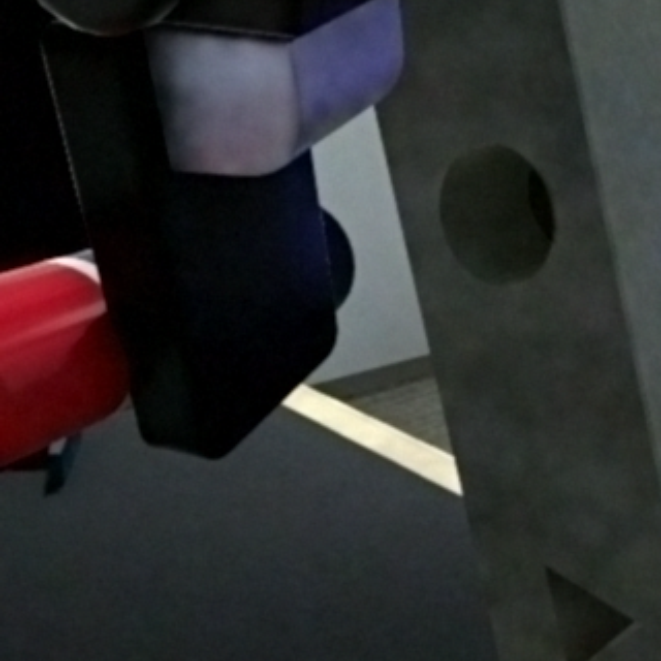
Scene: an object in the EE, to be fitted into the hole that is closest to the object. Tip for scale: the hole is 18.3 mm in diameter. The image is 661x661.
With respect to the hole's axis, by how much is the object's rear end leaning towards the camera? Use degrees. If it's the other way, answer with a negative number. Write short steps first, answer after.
If it were straight, the object would be seen about 48° from end-on
It's seen about 35° from end-on
Its rear end leans 48 - 35 = 13° closer to the camera, so its leading end points farther from the camera
So: 13
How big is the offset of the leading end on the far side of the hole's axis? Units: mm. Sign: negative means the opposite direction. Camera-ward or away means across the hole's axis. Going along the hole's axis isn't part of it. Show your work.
Leading end at (302, 259), hole at (495, 215)
Gap along the axis ≈ 26.5 mm
Pushed straight in, it lands at (456, 220)
Its miss has a component of 38.2 px farther from the camera
Scale that way ≈ 6.03 px/mm
Offset = 38.2 / 6.03 = 6.3 mm
So: 6.3
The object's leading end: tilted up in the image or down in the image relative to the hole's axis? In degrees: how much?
Up, 3 degrees
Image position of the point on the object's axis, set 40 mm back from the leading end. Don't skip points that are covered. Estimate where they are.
(22, 359)
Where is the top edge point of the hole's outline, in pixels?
(476, 145)
